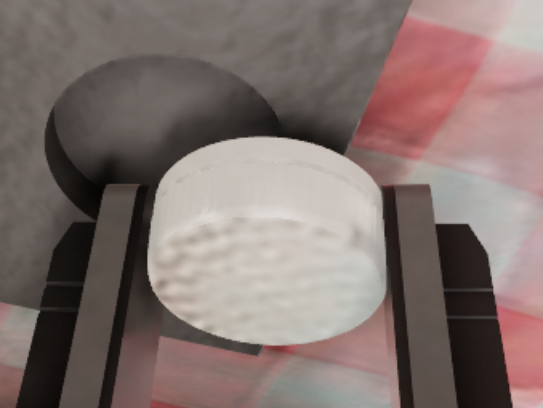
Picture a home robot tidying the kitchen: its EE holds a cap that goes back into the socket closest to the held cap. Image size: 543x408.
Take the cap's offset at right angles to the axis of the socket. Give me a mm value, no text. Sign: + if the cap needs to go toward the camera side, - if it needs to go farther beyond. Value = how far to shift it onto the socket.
1

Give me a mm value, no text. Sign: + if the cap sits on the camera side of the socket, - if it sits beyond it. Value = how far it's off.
-1

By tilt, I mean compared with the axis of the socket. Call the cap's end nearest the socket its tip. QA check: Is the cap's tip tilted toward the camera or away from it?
The tip is tilted 10° toward the camera.

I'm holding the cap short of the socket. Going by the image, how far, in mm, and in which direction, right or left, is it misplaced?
17 mm, right
